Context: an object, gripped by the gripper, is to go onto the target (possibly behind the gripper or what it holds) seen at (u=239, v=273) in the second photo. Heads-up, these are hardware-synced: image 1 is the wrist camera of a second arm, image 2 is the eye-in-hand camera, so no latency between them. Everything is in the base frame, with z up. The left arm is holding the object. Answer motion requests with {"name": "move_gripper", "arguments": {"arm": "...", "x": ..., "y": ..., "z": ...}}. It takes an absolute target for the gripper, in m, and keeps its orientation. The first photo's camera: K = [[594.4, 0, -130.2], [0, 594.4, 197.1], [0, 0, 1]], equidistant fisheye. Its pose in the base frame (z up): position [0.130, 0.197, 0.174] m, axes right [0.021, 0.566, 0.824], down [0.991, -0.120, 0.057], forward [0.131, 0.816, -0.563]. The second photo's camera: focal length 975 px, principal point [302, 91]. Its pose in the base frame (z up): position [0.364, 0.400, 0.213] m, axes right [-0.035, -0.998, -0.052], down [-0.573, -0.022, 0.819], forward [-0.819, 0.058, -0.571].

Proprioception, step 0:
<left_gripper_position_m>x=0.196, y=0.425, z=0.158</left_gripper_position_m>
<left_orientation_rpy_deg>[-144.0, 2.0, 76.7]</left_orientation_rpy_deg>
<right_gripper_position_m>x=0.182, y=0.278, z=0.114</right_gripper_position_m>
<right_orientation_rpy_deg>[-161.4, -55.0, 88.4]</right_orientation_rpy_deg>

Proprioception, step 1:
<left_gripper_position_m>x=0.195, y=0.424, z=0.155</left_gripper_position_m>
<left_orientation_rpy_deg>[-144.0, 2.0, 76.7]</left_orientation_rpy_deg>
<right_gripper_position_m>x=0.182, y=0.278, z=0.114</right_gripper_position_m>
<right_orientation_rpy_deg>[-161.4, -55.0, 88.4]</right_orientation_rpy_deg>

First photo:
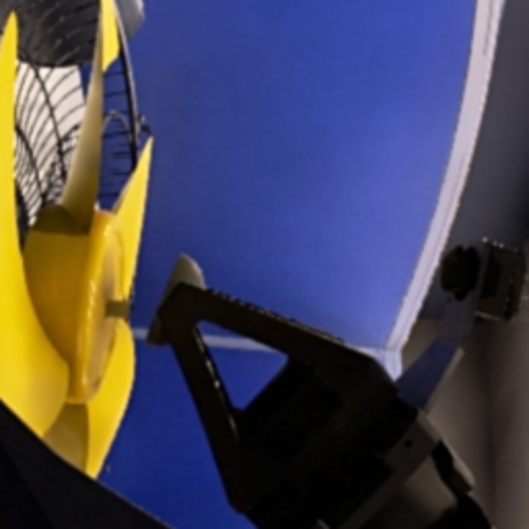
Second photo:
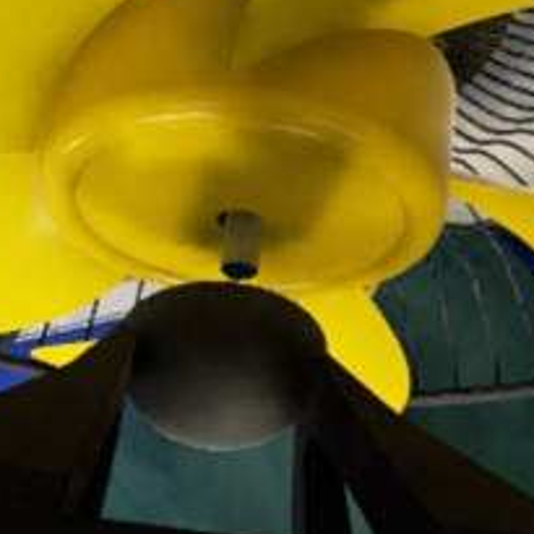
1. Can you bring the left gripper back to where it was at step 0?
{"name": "move_gripper", "arguments": {"arm": "left", "x": 0.196, "y": 0.425, "z": 0.158}}

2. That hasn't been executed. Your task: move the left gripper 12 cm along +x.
{"name": "move_gripper", "arguments": {"arm": "left", "x": 0.315, "y": 0.424, "z": 0.155}}

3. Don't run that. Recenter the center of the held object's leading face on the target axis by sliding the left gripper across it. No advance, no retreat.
{"name": "move_gripper", "arguments": {"arm": "left", "x": 0.201, "y": 0.422, "z": 0.155}}
